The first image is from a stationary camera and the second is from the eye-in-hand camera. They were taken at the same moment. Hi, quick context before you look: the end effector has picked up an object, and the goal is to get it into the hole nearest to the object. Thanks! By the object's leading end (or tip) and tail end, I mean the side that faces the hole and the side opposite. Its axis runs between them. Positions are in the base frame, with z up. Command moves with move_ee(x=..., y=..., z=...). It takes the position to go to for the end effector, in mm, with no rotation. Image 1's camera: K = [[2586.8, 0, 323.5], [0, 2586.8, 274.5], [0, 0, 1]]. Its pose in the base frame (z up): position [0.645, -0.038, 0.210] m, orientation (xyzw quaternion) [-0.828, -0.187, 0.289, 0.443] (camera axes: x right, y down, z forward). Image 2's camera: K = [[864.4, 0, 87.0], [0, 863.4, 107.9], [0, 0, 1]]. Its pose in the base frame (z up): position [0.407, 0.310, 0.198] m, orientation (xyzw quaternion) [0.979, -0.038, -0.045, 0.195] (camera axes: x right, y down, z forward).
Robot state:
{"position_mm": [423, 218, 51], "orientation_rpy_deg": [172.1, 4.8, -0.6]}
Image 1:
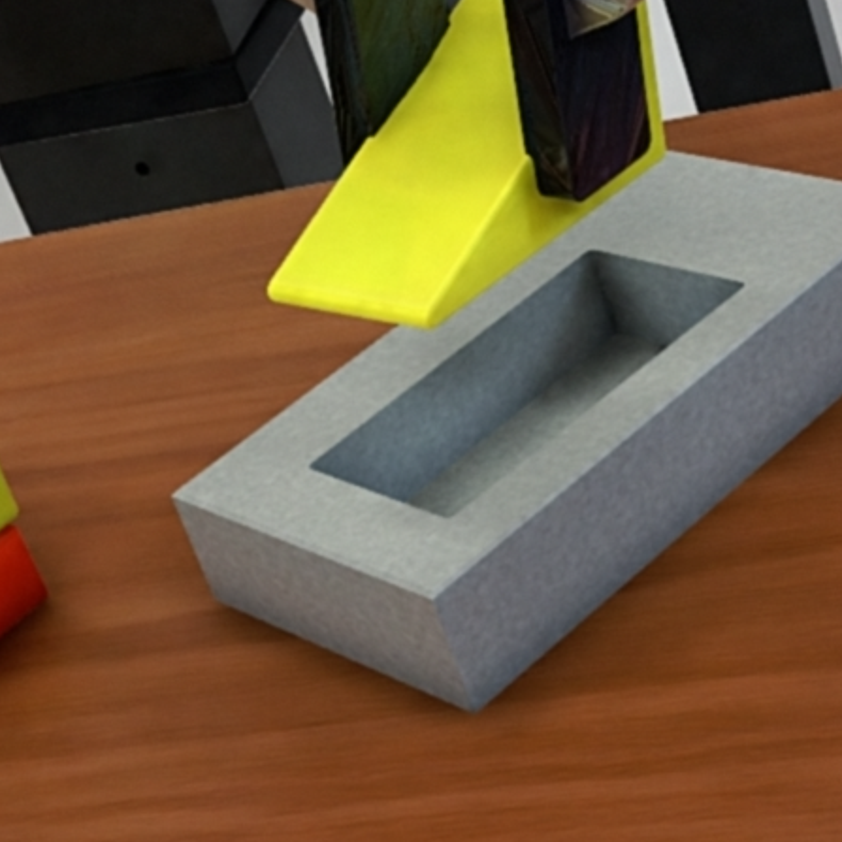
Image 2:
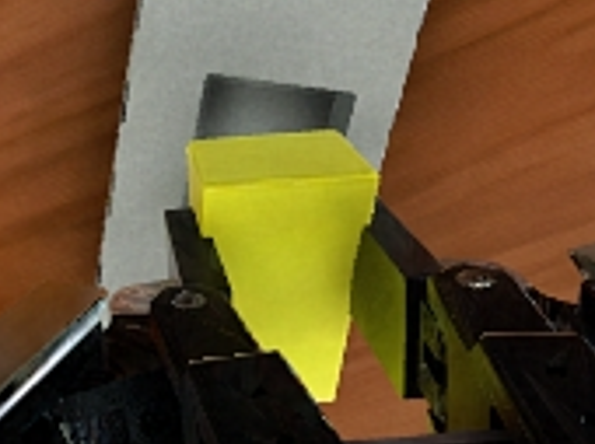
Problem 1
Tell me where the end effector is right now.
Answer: [423, 218, 51]
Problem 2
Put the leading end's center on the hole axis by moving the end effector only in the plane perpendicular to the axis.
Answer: move_ee(x=423, y=218, z=51)
